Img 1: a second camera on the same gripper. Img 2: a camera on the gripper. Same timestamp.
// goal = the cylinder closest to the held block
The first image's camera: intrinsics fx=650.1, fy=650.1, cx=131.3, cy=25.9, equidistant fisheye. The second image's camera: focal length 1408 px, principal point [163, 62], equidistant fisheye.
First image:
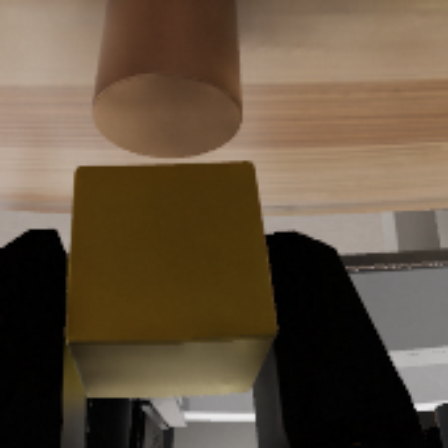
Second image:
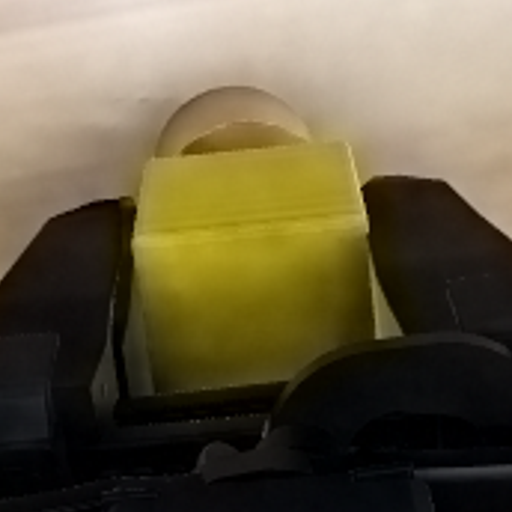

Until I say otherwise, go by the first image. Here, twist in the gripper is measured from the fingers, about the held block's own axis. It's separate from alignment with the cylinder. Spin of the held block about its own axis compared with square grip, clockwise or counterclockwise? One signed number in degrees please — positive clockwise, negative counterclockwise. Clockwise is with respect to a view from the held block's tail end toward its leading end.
1
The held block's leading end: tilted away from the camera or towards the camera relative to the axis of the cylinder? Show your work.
If it were straight, the held block would be seen about 64° from end-on
It's seen about 59° from end-on
Its tail end leans 64 - 59 = 5° towards the camera, so its leading end points away from the camera
So: away
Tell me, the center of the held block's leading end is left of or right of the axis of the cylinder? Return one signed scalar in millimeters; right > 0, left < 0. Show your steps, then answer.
Leading end at [164, 211], cylinder at [167, 121]
Gap along the axis ≈ 18.3 mm
Pushed straight on, it lands at [167, 121]
Its miss has a component of 0.9 px right
Scale that way ≈ 5.44 px/mm
Offset = 0.9 / 5.44 = 0.2 mm
So: 0.2
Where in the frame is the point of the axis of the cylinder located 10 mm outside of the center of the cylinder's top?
[165, 168]
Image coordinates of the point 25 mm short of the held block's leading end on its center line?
[169, 350]
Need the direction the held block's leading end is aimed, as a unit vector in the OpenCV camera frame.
[-0.01, -0.67, 0.74]
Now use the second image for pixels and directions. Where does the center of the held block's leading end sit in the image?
[256, 247]
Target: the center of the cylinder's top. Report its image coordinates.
[247, 212]
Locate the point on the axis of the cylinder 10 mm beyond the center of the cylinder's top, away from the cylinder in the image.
[253, 231]
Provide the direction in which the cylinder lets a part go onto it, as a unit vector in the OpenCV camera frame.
[-0.02, -0.16, 0.99]
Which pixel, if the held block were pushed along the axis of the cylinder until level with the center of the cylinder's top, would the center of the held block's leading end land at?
[246, 212]
